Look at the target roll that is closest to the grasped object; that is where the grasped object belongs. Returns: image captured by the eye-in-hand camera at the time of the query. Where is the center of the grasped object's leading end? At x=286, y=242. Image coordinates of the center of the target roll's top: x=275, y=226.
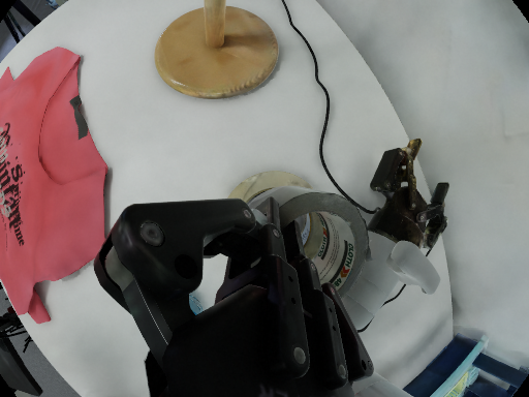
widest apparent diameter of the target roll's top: 110 px
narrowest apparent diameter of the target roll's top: 105 px
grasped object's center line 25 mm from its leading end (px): x=299, y=252
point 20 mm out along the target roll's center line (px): x=280, y=228
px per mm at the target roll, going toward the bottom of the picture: 0.9
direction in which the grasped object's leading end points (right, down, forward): [-0.30, -0.14, 0.94]
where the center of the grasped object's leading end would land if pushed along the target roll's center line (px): x=278, y=236

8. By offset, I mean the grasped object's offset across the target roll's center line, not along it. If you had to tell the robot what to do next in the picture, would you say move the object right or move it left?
I'd say move it left.

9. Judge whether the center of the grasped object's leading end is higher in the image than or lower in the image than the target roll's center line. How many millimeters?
10.8 mm lower

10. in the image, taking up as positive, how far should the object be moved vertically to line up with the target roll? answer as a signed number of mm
+10.8 mm

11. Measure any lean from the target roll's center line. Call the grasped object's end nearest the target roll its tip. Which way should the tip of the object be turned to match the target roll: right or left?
Right

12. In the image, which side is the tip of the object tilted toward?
Left

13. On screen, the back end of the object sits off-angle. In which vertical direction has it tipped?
Down
